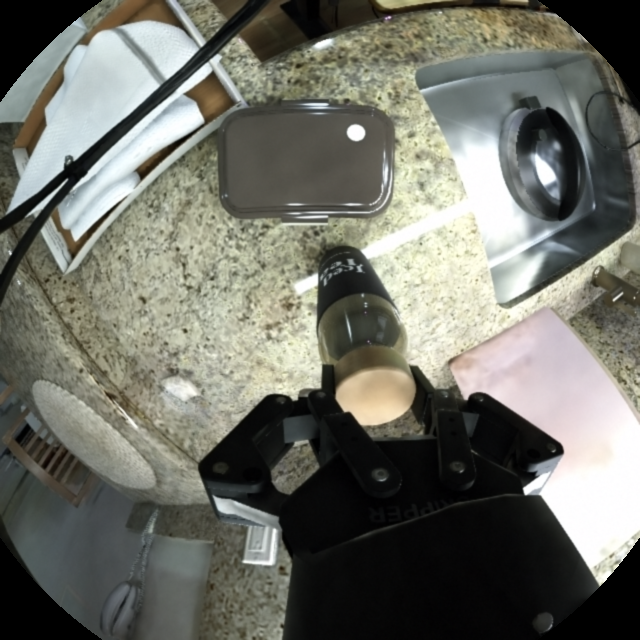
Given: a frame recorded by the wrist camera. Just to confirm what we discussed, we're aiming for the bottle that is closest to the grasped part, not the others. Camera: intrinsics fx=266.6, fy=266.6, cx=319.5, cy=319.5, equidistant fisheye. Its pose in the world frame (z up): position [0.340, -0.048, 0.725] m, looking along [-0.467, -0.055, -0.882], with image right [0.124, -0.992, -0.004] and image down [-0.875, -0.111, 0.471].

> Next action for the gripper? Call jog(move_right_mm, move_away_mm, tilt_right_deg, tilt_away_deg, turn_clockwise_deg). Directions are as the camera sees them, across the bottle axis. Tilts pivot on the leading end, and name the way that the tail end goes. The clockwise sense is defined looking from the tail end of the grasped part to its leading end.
jog(0.1, -0.5, 2, -1, 0)
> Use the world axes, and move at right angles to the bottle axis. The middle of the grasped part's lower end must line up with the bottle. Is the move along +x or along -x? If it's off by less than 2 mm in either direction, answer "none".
none
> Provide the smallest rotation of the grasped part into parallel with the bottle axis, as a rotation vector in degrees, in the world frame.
[1, 2, 0]
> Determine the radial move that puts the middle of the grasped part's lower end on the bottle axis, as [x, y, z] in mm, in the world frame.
[0.5, 0.1, 0.0]
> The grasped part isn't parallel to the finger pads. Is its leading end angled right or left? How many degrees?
0°
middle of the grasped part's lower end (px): (370, 376)
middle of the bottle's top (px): (369, 370)
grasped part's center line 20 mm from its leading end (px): (374, 399)
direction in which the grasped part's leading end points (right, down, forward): [0.03, -0.49, 0.87]
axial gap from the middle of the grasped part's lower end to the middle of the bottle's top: 4.9 mm
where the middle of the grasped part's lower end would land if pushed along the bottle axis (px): (369, 371)
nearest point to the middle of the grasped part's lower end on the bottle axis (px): (370, 375)
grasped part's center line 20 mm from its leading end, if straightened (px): (375, 398)
